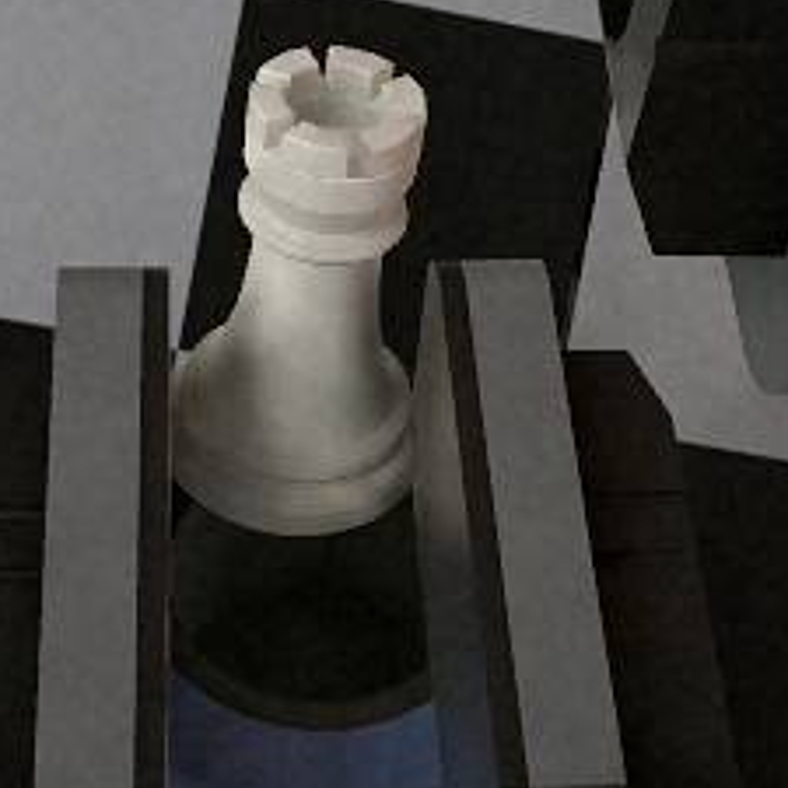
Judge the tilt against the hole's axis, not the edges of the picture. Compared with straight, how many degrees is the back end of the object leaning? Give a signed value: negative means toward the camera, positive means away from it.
+9.4°
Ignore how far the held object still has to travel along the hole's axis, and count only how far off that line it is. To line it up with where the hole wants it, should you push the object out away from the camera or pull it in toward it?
Pull in
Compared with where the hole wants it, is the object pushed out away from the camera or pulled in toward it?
Pushed out
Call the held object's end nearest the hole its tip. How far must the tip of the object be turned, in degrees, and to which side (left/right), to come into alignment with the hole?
2.4 degrees, right
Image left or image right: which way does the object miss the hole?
Image left
